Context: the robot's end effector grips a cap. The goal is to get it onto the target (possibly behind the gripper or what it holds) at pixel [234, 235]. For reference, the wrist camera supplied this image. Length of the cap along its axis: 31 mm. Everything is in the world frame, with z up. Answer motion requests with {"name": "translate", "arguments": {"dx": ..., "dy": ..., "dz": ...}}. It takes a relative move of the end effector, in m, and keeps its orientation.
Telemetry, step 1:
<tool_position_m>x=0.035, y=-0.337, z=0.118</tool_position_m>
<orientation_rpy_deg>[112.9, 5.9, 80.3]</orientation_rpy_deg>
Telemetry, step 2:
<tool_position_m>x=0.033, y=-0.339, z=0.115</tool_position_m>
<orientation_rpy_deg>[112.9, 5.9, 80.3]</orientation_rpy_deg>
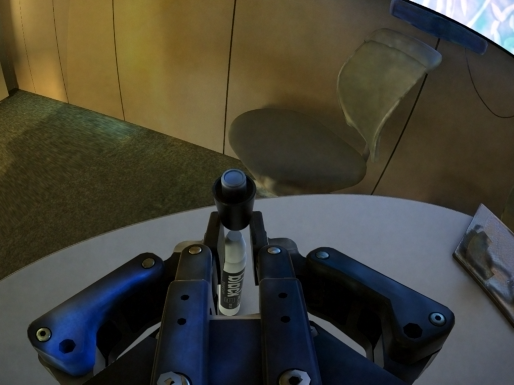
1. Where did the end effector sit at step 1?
x=0.035, y=-0.337, z=0.118
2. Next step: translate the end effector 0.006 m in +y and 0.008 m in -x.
{"name": "translate", "arguments": {"dx": -0.008, "dy": 0.006, "dz": 0.000}}
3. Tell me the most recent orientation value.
[112.9, 5.9, 80.3]
